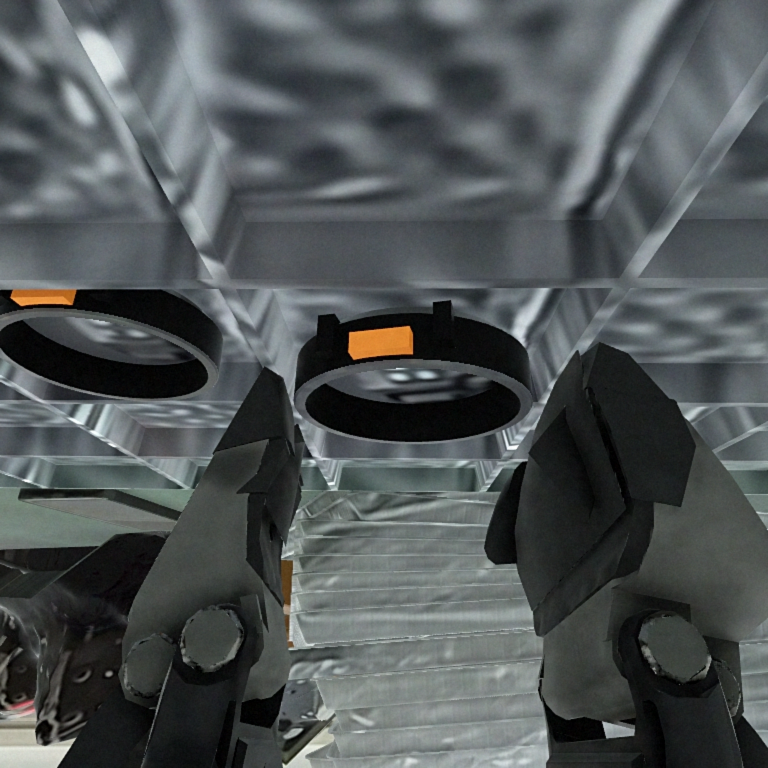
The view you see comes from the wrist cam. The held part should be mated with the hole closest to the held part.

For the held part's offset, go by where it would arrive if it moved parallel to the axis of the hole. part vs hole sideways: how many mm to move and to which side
1.2 mm, right

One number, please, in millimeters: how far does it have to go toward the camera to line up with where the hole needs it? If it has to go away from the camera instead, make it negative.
-6.6 mm
